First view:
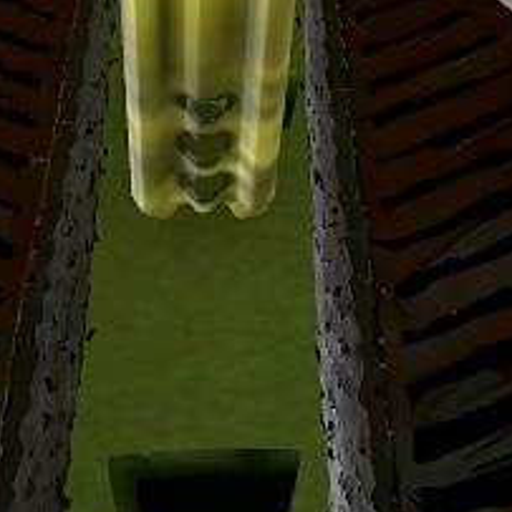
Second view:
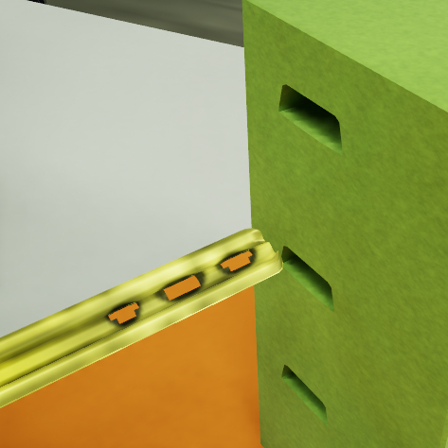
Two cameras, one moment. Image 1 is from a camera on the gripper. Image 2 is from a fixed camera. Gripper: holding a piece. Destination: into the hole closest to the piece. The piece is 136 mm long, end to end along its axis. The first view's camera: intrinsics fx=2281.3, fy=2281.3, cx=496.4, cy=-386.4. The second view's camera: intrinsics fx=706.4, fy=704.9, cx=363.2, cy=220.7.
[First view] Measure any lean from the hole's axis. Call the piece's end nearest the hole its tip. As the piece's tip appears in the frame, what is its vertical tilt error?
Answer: Tip tilted down
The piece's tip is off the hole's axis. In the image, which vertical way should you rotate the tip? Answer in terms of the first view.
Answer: Up
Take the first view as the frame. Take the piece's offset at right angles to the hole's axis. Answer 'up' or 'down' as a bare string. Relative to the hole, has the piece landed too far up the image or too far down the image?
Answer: down
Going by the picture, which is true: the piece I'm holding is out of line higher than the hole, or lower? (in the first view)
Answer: lower
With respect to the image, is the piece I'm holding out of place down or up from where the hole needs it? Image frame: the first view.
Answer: down
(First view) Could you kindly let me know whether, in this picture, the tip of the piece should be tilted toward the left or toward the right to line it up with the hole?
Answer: The tip should be tilted toward the right.
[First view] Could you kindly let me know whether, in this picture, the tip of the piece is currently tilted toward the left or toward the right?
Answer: The tip is tilted toward the left.
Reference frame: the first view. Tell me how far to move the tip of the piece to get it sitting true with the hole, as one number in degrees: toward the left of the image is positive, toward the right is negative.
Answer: -5°
